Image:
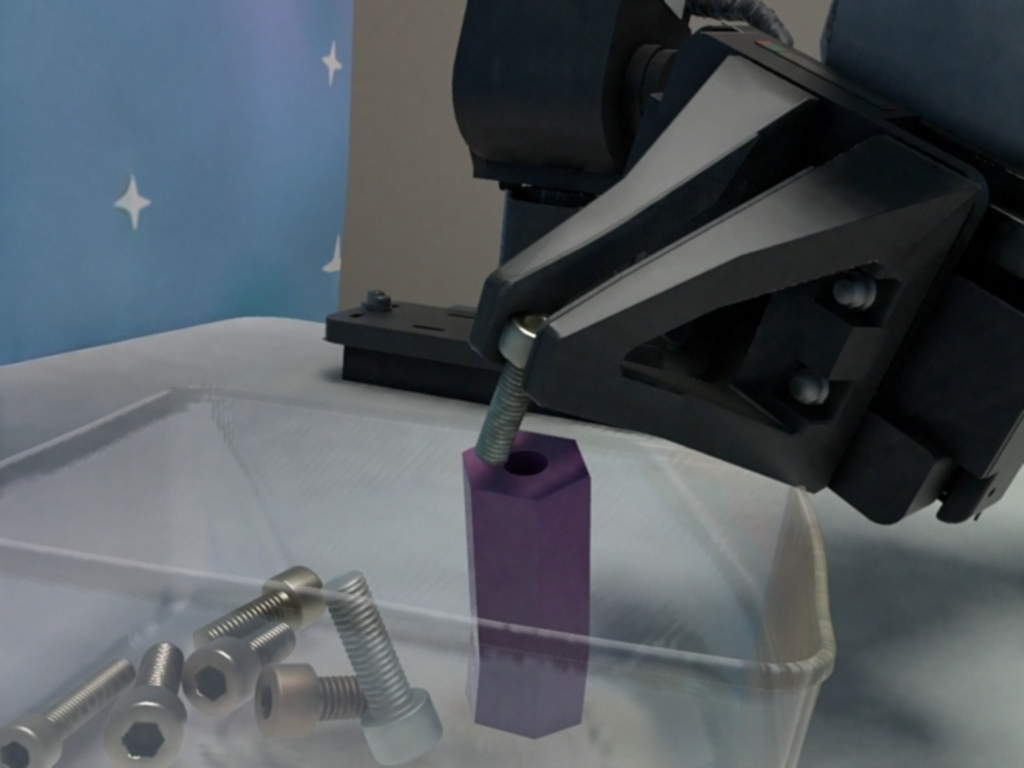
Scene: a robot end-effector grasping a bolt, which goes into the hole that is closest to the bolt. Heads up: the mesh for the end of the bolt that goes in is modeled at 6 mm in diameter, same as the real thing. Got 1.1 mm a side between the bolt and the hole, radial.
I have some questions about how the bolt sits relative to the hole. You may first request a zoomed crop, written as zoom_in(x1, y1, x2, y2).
zoom_in(340, 290, 620, 570)
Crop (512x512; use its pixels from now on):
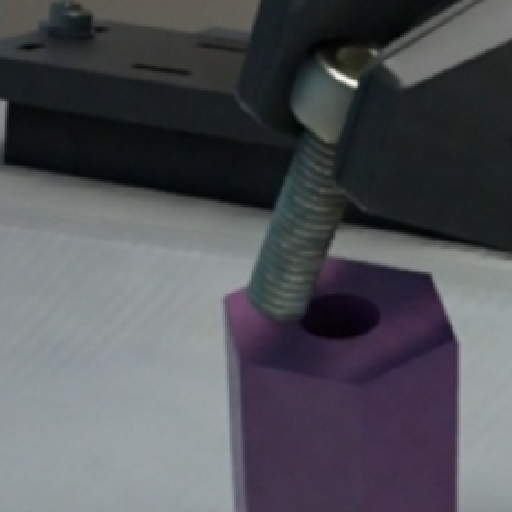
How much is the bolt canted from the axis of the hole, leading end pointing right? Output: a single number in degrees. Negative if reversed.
-19
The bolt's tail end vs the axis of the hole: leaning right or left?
Right
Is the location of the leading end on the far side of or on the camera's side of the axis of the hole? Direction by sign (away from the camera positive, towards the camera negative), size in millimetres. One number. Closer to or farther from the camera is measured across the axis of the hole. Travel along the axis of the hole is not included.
-6
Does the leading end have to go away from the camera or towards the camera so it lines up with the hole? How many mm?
6 mm away
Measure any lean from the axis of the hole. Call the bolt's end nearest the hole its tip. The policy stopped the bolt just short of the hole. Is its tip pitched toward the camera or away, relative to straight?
Its tip is pitched away from the camera.
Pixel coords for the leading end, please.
[273, 306]
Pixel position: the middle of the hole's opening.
[338, 316]
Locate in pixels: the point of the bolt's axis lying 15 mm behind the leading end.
[322, 174]
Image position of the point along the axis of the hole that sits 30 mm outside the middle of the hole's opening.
[332, 36]
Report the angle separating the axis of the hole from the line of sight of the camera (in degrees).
57
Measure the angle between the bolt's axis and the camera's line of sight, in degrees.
57
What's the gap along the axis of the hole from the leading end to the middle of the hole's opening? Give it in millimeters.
5 mm
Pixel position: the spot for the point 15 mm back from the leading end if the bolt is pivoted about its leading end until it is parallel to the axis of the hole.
[267, 165]
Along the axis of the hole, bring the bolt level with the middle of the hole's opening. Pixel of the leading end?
[275, 355]
